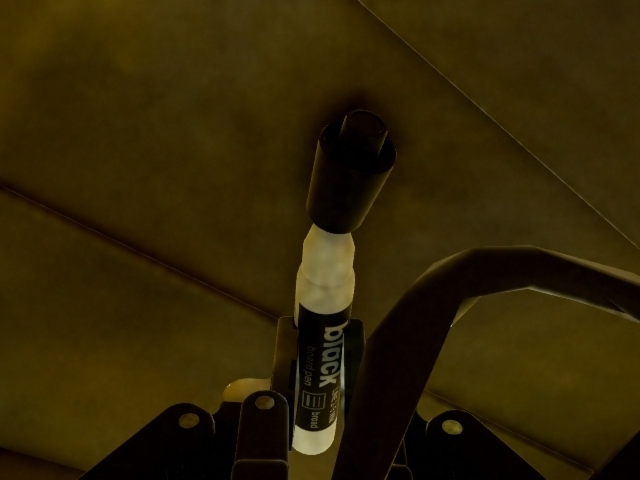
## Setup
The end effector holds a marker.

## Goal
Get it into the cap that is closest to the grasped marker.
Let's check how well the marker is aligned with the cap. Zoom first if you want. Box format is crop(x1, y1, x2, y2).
crop(240, 160, 410, 330)
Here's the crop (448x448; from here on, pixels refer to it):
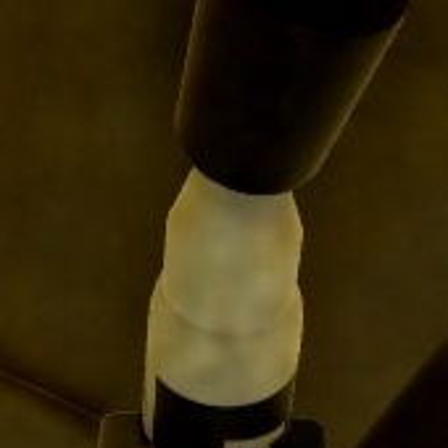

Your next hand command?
Tilt the marker's tail end 11.0 deg left and 4.3 deg away from the camera, pivoting on its leading end. Then guide it straight in.

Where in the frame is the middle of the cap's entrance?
(248, 137)

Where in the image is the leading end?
(241, 156)

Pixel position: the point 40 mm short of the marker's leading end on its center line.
(216, 414)

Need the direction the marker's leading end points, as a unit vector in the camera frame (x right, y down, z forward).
[0.06, -0.74, -0.67]

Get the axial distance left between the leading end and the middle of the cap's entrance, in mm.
2 mm

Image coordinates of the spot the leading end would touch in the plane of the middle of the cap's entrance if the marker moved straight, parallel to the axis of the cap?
(247, 140)
